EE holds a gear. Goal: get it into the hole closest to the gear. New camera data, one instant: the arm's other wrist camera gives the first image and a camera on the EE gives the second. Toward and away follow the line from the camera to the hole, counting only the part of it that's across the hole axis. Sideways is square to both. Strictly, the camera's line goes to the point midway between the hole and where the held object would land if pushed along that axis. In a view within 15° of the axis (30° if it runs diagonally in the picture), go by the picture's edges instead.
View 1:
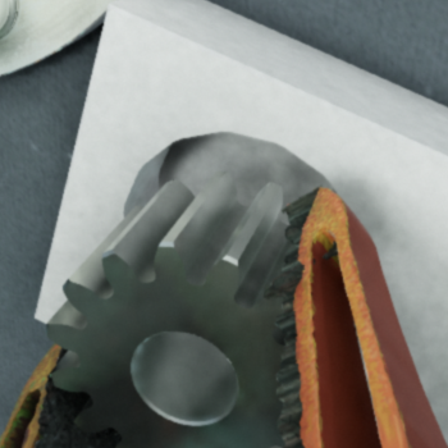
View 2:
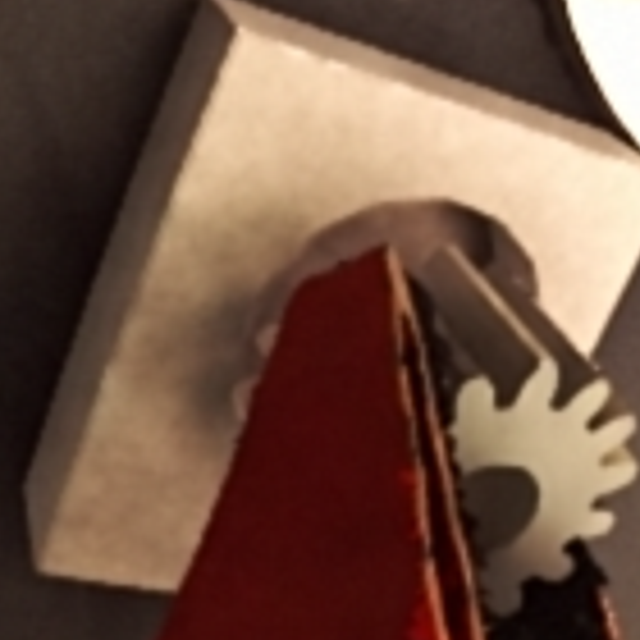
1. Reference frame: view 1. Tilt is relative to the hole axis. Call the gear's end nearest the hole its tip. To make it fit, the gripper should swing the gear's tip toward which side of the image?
Right

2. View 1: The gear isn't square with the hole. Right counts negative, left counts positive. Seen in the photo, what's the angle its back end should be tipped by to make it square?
2°

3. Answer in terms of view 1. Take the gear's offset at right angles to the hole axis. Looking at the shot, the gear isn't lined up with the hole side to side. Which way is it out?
Right

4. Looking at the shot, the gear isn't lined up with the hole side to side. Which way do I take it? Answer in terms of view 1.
Left

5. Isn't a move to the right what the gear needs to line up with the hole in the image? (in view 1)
No

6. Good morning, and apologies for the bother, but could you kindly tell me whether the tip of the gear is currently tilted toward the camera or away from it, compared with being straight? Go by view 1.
Away

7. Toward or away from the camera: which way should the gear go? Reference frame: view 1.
Toward the camera

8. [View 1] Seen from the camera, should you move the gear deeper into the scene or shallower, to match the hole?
Shallower

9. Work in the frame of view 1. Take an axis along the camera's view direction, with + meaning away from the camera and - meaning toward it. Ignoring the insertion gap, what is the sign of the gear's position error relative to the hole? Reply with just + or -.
+
